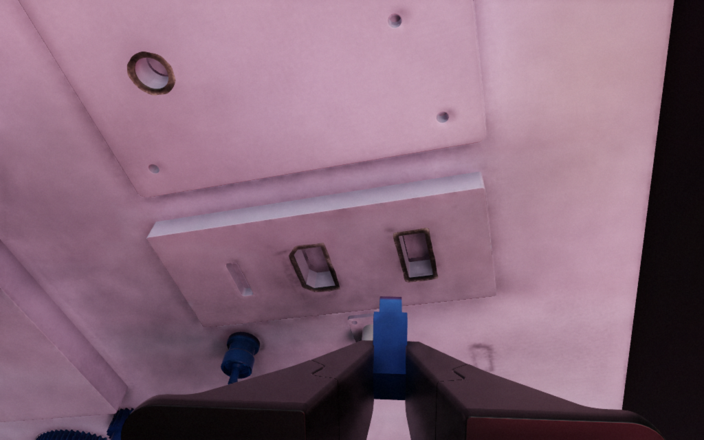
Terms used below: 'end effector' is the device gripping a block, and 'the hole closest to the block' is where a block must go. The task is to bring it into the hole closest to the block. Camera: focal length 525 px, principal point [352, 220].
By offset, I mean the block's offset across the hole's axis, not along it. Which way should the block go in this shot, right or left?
It should go right.

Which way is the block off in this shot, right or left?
It's off to the left.

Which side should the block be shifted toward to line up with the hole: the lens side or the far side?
the lens side

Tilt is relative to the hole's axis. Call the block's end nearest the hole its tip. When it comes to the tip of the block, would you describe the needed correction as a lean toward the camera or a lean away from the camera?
Toward

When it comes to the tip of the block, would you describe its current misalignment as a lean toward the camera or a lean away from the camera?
Away

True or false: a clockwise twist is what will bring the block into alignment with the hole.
False

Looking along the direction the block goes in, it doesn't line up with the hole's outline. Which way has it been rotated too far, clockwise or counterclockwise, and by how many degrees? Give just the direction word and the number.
clockwise 11
